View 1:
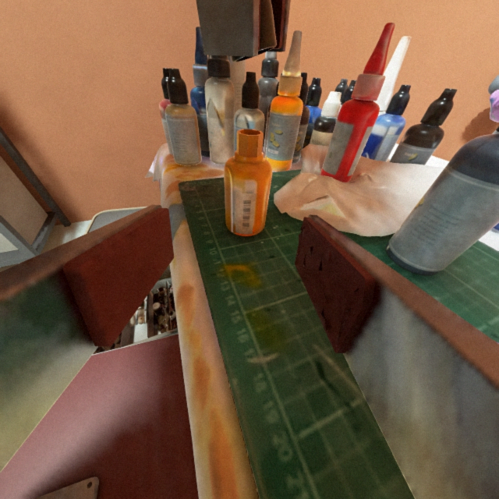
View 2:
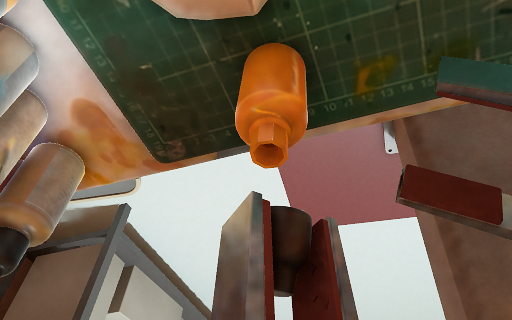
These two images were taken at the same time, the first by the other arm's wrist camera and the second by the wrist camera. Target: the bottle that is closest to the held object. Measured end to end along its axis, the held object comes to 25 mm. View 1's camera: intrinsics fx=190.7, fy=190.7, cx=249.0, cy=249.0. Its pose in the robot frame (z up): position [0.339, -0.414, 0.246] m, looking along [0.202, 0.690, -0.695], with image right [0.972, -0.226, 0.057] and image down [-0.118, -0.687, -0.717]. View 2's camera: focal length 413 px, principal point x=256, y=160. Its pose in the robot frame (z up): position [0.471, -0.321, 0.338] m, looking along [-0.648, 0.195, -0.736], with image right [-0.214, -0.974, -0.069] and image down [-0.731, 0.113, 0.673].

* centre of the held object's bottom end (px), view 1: x=254, y=54
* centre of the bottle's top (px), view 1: x=250, y=132
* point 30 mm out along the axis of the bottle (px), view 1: x=254, y=55
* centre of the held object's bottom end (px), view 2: x=282, y=216
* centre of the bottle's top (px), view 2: x=268, y=154
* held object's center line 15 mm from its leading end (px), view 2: x=278, y=261
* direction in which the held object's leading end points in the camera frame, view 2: [0.12, -0.86, 0.49]
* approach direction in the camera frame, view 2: [0.07, -0.67, 0.74]
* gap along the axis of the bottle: 30.2 mm
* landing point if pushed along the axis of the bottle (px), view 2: x=284, y=156
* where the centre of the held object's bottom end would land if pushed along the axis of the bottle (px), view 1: x=250, y=135
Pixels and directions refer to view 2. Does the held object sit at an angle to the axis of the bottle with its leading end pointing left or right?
right
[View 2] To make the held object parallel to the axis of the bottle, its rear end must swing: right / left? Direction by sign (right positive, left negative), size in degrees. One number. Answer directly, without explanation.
3
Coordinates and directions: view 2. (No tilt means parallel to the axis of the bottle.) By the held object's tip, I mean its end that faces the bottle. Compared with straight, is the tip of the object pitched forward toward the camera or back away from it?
The tip is pitched forward toward the camera.
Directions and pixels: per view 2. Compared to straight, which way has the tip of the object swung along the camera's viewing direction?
Toward the camera
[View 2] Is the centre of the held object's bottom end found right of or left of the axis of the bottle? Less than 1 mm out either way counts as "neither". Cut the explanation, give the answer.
right
